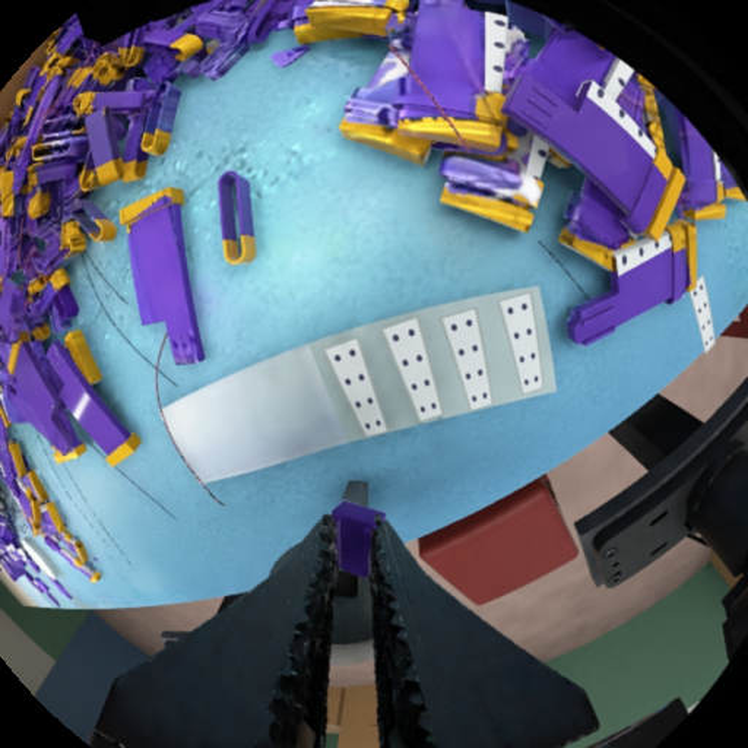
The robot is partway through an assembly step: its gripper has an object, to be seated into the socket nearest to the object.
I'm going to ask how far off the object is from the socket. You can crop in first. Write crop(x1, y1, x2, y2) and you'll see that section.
crop(280, 510, 440, 670)
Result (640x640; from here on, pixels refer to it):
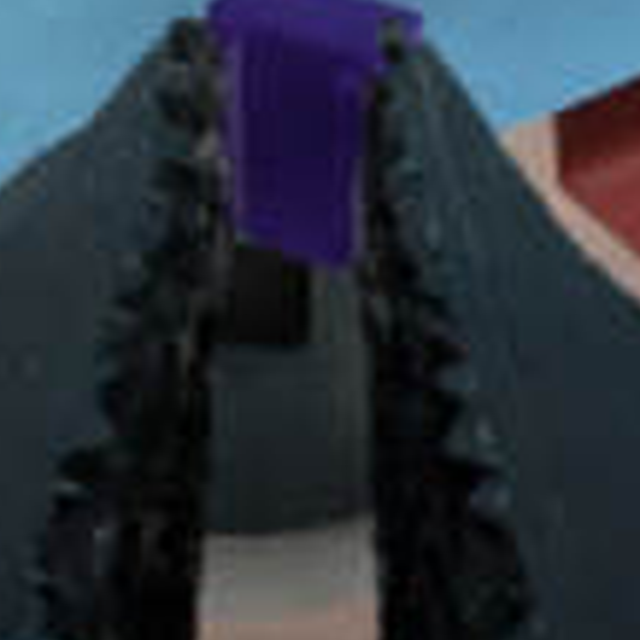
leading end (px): (310, 232)
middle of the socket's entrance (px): (233, 292)
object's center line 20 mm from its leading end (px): (313, 49)
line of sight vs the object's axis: 42 deg
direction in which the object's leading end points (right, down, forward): [-0.04, 0.97, 0.23]
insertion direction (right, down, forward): [-0.04, 0.95, 0.32]
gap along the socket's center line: 12.7 mm
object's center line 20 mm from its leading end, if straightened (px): (312, 66)
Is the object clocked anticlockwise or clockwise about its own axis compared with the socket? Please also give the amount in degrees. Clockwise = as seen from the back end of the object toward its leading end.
clockwise, 21 deg
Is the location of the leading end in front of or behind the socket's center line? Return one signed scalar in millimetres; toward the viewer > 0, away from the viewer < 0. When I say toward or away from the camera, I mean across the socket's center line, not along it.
2.6
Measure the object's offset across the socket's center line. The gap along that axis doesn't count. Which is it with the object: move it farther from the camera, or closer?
Move it farther from the camera, 2.6 mm.
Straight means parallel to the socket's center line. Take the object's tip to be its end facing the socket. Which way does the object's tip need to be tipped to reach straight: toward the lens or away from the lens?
Away from the lens, by 5°.
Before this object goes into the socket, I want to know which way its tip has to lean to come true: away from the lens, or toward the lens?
Away from the lens
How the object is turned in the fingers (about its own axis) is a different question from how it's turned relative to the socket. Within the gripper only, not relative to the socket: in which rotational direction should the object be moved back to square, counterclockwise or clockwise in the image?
Counterclockwise
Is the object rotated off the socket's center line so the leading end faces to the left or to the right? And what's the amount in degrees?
0 deg
